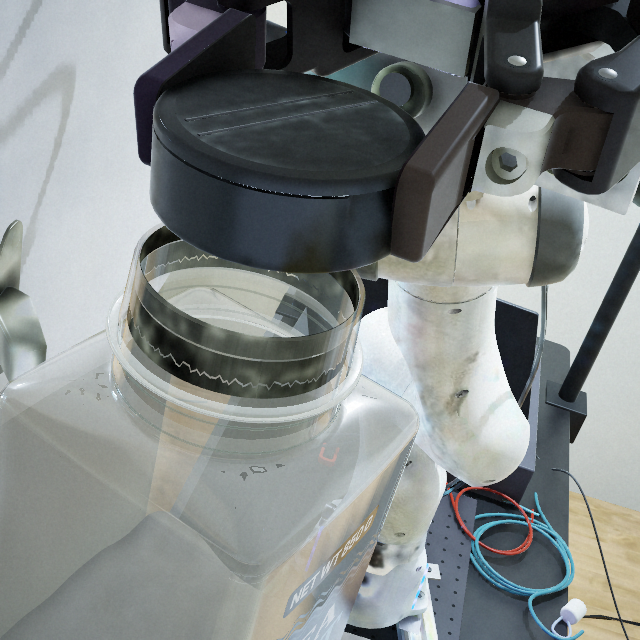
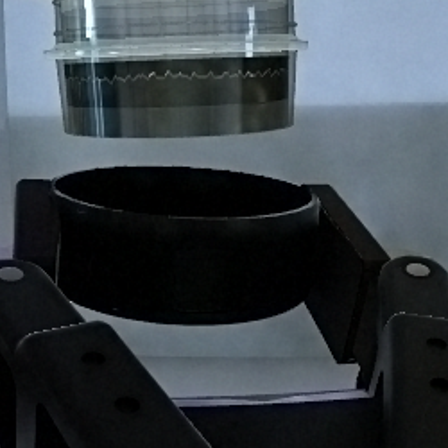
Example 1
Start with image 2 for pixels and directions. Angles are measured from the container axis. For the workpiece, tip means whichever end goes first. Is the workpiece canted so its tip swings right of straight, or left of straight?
Right

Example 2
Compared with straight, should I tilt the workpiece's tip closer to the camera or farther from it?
Farther from the camera.

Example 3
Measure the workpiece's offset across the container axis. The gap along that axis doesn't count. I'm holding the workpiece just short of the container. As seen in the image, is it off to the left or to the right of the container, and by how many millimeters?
To the right, 0.7 mm

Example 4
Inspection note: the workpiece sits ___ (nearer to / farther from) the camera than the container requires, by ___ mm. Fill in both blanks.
Nearer to, 10.6 mm
